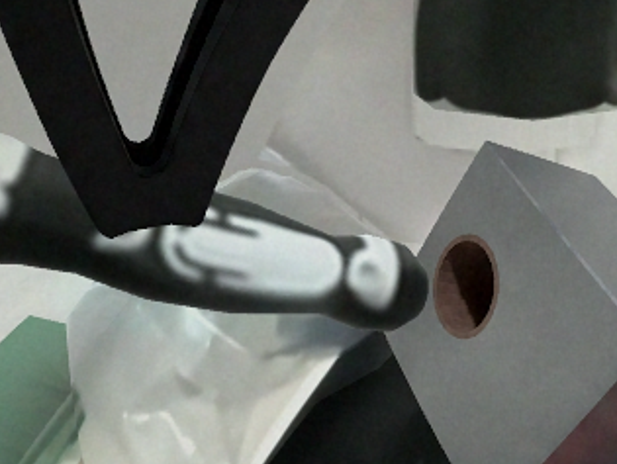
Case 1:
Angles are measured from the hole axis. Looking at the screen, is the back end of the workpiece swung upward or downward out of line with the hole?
upward
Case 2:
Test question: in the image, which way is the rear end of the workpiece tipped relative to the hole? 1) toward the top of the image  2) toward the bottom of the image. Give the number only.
1
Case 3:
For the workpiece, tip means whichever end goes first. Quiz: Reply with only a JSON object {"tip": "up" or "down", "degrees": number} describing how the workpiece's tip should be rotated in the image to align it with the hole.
{"tip": "up", "degrees": 5}
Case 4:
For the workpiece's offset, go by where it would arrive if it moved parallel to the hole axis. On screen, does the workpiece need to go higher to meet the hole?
Yes
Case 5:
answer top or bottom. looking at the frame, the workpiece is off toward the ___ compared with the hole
bottom
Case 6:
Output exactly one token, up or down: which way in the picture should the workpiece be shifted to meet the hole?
up
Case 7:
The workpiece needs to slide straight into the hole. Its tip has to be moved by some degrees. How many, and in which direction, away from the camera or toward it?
3 degrees, toward the camera.
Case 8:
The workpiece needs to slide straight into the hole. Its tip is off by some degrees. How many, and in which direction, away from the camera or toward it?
3 degrees, away from the camera.
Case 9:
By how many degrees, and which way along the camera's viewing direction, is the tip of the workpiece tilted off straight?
3° away from the camera
